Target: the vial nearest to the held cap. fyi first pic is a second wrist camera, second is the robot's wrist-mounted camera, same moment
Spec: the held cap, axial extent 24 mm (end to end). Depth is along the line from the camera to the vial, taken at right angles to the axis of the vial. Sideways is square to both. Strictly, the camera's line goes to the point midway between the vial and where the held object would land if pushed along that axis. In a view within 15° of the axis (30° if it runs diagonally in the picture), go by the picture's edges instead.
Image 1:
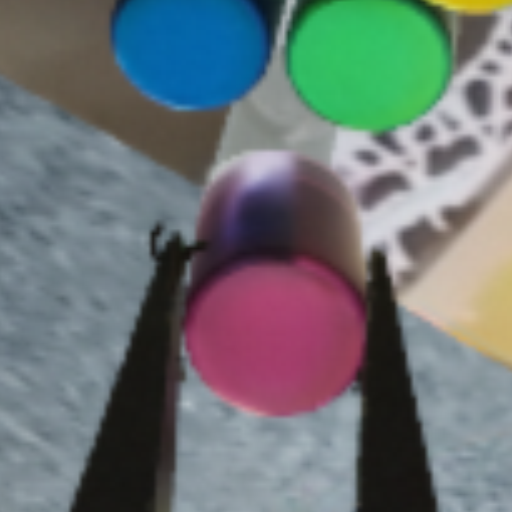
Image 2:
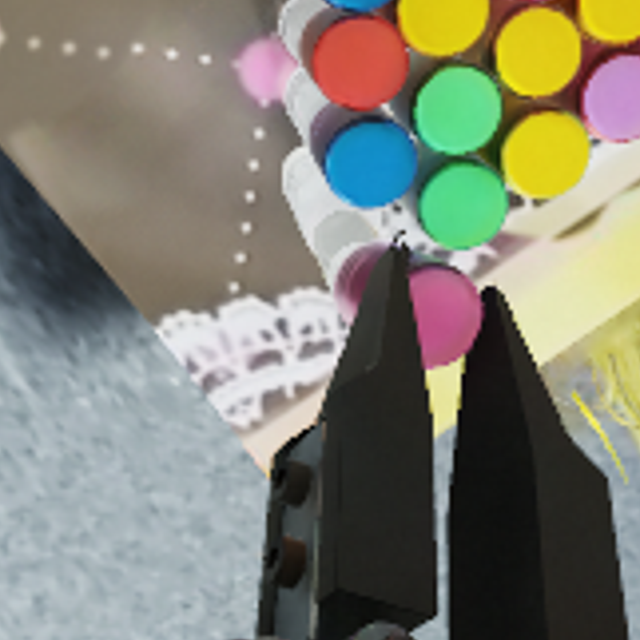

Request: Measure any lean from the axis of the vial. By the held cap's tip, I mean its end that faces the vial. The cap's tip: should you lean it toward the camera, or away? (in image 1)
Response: toward

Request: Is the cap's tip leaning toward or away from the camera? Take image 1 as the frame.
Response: It's leaning away from the camera.

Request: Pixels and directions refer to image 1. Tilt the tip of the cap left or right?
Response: Right

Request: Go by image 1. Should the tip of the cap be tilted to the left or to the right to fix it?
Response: The tip should be tilted to the right.

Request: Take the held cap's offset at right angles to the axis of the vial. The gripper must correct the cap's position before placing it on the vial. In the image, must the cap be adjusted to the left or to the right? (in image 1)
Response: To the left

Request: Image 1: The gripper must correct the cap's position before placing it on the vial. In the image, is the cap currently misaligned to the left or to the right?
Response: To the right
